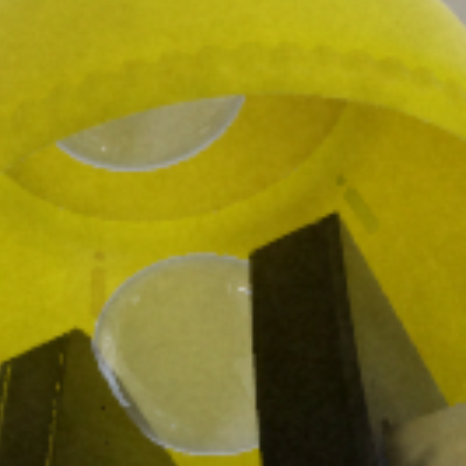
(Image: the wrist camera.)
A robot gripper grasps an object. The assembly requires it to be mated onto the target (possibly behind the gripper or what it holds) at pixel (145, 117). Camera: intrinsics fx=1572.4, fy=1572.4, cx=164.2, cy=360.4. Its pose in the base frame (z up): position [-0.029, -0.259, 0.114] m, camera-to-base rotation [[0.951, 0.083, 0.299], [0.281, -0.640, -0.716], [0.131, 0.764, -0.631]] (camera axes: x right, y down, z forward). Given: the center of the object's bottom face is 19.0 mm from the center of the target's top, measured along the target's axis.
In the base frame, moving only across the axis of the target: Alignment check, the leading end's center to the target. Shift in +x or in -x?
-x
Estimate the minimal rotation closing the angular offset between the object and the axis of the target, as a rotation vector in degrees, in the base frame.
[10, 8, 0]
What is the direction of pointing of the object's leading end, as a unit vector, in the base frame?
[0.14, -0.17, -0.98]
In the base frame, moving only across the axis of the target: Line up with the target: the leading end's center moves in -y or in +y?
+y
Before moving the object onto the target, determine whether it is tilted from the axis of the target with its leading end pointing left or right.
right
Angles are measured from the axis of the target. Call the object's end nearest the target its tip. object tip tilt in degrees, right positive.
3
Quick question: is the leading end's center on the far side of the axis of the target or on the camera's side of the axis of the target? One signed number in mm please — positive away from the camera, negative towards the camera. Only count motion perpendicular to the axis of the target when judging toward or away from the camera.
+8
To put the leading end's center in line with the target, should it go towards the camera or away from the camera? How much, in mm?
8 mm towards
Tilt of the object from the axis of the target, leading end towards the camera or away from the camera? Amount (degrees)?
12 degrees away
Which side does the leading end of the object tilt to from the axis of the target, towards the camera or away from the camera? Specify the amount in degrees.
12 degrees away
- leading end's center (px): (205, 338)
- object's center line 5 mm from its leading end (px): (209, 376)
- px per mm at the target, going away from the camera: 8.6
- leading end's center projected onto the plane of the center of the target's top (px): (174, 182)
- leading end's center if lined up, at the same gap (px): (174, 276)
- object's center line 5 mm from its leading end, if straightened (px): (214, 384)
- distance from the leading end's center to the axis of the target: 9 mm
